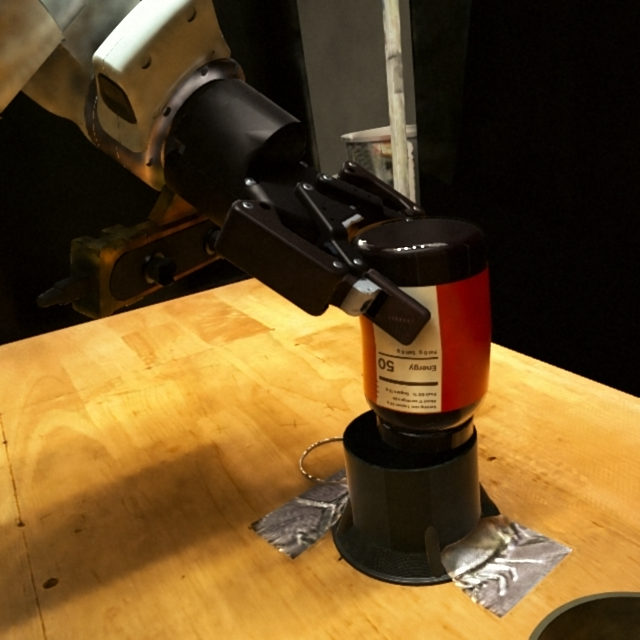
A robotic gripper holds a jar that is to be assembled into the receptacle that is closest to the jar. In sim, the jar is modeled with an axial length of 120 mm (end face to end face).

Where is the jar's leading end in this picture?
(424, 426)
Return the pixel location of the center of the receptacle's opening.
(408, 432)
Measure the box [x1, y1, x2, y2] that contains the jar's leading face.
[377, 403, 473, 453]
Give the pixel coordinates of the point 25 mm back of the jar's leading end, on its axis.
(422, 389)
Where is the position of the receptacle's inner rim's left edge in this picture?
(345, 435)
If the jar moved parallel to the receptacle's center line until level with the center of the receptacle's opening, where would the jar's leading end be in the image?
(425, 432)
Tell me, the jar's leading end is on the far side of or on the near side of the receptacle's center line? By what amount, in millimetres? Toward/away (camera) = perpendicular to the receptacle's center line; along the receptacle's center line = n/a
1 mm to the near side
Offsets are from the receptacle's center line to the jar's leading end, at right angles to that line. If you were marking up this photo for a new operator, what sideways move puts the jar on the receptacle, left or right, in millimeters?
Left, 10 mm
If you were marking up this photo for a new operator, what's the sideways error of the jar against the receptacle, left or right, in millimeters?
Right, 10 mm
